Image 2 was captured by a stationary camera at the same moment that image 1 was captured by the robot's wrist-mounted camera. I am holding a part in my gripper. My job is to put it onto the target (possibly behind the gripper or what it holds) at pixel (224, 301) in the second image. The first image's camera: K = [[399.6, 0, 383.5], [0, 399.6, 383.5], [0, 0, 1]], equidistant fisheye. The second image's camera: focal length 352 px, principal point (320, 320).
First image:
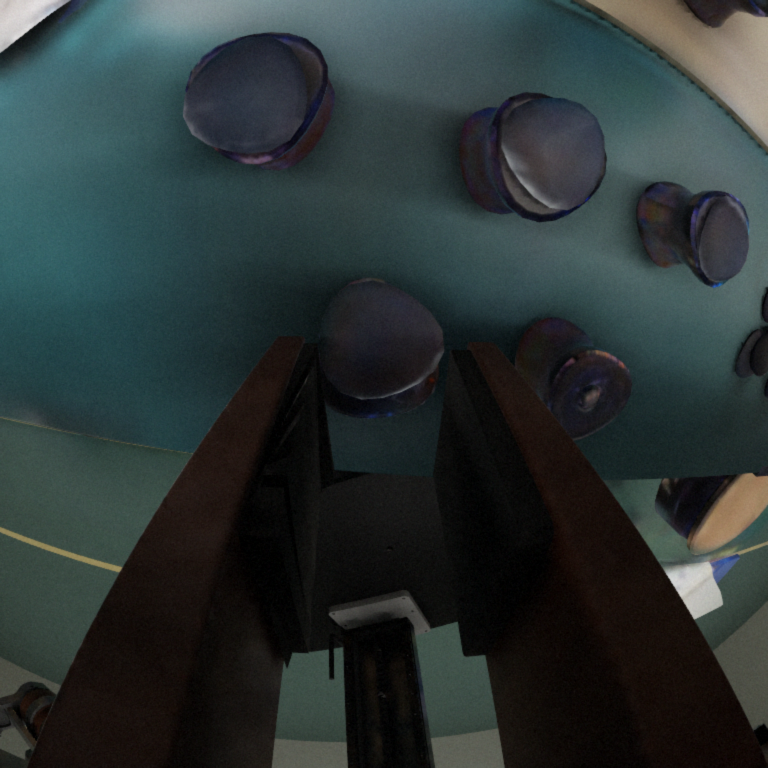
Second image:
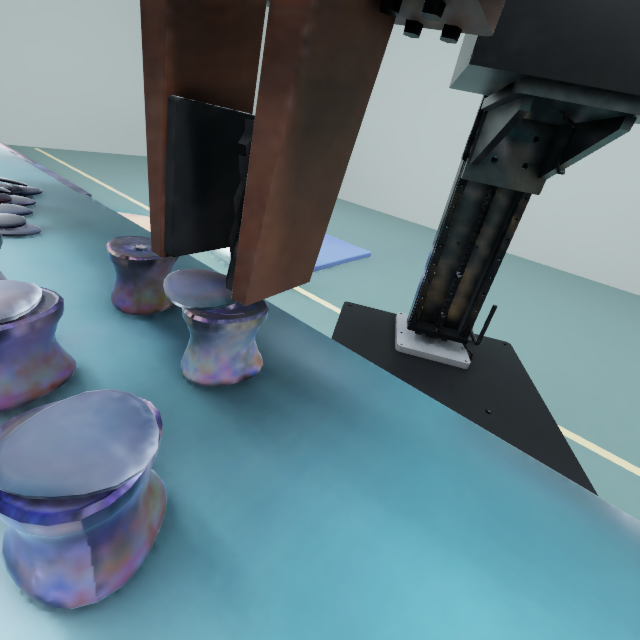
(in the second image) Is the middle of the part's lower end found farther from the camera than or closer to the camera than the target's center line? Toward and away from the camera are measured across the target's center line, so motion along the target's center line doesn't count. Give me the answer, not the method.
Closer

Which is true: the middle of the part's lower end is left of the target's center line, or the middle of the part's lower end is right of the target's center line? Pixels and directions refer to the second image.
Left

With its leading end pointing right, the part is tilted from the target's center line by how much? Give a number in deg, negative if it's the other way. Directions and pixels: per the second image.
-1.3
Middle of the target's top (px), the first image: (376, 370)
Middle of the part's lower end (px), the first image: (378, 342)
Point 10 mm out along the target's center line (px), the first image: (380, 398)
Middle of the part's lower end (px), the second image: (203, 290)
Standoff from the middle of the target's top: 5.6 mm
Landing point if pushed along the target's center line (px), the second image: (203, 309)
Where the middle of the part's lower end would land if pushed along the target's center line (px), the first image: (376, 329)
